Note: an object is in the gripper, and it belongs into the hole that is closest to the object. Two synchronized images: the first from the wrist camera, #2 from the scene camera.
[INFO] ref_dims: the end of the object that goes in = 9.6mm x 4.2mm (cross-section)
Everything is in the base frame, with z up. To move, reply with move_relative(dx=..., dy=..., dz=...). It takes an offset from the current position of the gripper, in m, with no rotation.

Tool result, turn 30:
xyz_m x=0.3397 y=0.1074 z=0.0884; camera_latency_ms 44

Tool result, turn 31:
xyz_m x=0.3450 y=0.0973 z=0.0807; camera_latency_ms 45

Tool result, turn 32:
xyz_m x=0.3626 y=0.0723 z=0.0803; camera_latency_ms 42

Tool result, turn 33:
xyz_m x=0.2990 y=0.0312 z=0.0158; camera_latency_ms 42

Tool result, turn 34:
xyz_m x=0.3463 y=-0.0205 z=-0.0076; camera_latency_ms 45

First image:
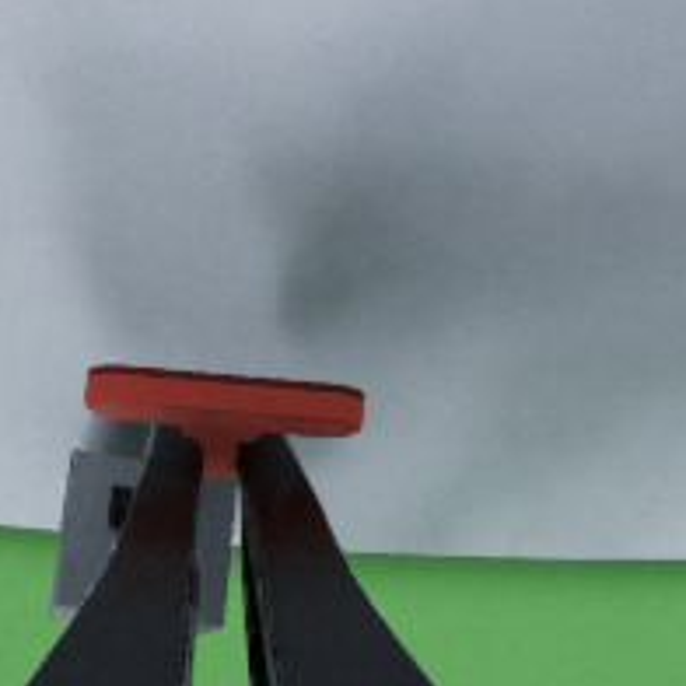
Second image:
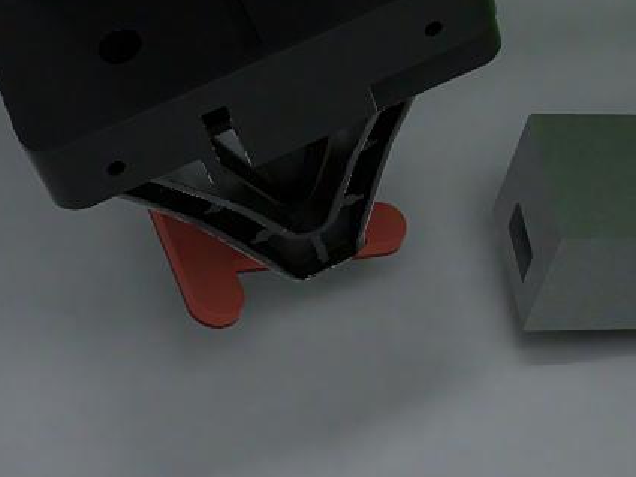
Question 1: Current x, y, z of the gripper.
x=0.3463 y=-0.0205 z=-0.0076
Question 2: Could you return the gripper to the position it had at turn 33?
move_relative(dx=-0.0473, dy=0.0517, dz=0.0234)
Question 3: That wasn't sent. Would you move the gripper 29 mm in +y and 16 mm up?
move_relative(dx=0.0000, dy=0.0290, dz=0.0160)
